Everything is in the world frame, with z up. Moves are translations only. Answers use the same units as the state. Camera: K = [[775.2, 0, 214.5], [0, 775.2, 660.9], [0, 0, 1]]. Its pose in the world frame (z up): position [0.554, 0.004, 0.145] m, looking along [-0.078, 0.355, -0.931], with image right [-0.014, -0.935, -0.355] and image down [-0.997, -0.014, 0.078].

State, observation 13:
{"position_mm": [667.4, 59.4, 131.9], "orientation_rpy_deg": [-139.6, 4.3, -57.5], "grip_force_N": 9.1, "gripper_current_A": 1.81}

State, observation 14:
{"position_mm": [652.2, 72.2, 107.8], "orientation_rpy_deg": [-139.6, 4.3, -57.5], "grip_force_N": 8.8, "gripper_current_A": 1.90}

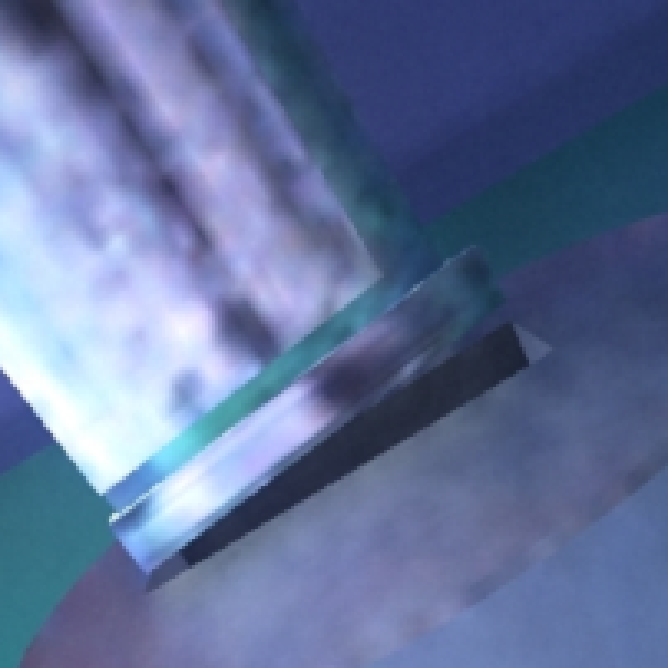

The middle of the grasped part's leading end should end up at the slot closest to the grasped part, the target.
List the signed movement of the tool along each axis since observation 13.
[-15.2, 12.8, -24.1]
